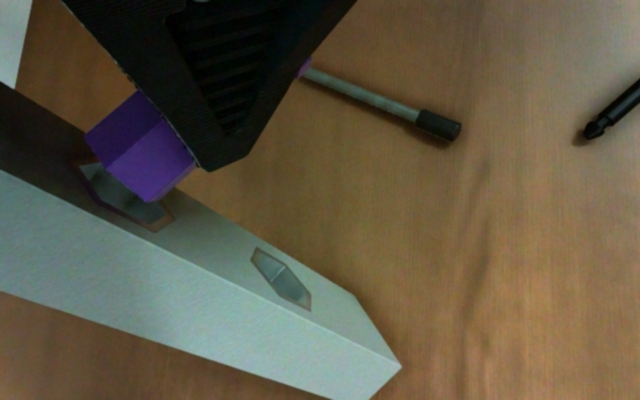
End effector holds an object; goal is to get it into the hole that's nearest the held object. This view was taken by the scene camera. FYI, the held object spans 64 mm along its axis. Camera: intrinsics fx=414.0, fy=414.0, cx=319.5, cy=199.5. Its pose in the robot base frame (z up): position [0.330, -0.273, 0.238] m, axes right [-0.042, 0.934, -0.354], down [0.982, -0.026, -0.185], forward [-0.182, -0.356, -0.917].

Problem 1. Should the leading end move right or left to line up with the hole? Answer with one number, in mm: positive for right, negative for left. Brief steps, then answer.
Leading end at (123, 170), hole at (125, 191)
Gap along the axis ≈ 6.7 mm
Pushed straight in, it lands at (109, 187)
Its miss has a component of 15.9 px left
Scale that way ≈ 3.51 px/mm
Offset = 15.9 / 3.51 = 4.5 mm
Final answer: 4.5
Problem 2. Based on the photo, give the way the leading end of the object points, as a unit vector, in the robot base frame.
[0.70, -0.68, 0.21]
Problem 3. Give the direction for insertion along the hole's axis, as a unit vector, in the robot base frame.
[0.72, -0.69, 0.00]
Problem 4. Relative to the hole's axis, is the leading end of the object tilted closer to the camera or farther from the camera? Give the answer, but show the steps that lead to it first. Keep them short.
If it were straight, the object would be seen about 70° from end-on
It's seen about 78° from end-on
Its rear end leans 78 - 70 = 8° farther from the camera, so its leading end points closer to the camera
Final answer: closer
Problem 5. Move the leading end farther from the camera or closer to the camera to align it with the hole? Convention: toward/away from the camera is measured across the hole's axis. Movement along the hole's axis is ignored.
farther
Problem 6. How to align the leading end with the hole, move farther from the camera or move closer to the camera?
farther
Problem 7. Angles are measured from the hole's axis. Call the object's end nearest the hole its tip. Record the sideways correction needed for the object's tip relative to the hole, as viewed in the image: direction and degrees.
Right, 8°
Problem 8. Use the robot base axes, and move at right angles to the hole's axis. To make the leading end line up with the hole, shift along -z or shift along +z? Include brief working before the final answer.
Move right ≈ 4.5 mm, along [0.50, 0.52, -0.69]
Move farther from the camera ≈ 4.4 mm, along [-0.48, -0.50, -0.72]
z: 4.5 × -0.69 + 4.4 × -0.72 = -6.3 mm
Final answer: -z
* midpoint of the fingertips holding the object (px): (193, 127)
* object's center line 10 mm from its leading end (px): (148, 148)
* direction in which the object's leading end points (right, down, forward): [-0.74, 0.67, -0.08]
